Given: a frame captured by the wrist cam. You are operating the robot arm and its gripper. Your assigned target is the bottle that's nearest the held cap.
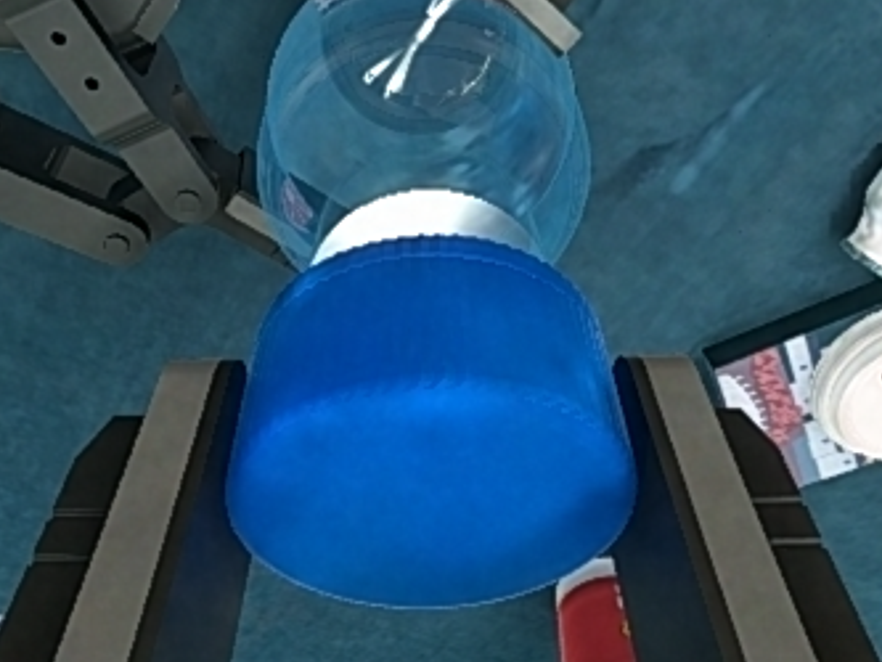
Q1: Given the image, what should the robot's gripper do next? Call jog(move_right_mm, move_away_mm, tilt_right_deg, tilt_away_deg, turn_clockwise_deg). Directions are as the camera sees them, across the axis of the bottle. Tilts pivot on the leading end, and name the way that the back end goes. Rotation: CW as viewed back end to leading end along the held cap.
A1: jog(0.1, 0.2, 0, -12, 0)
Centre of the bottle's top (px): (429, 304)
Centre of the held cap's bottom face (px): (430, 366)
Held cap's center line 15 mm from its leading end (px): (432, 476)
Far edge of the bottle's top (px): (432, 403)
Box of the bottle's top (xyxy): [306, 190, 552, 401]
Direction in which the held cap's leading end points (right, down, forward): [-0.04, -0.65, 0.76]

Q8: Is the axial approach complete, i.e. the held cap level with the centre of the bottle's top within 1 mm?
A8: No
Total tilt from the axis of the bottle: 12°
